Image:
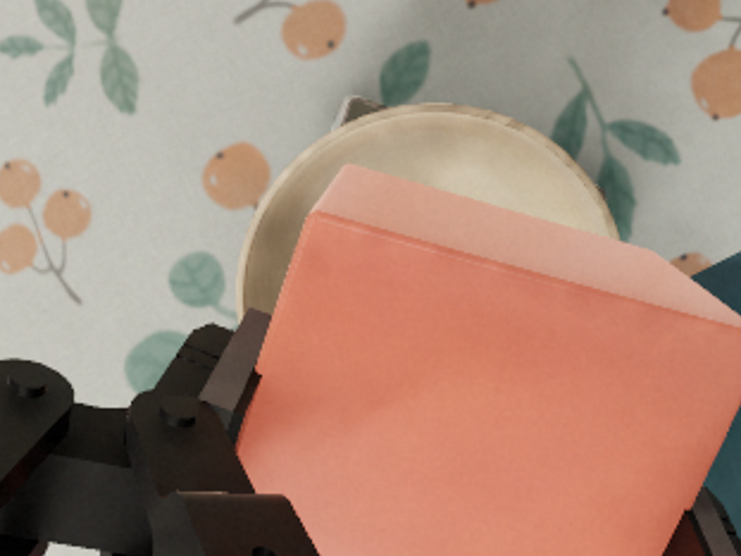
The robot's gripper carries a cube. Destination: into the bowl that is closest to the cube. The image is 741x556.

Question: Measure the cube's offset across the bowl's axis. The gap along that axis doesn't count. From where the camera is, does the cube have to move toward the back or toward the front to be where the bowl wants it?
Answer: back
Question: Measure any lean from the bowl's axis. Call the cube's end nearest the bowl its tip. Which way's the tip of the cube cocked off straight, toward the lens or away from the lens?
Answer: Away
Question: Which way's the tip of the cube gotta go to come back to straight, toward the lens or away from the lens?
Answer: Toward
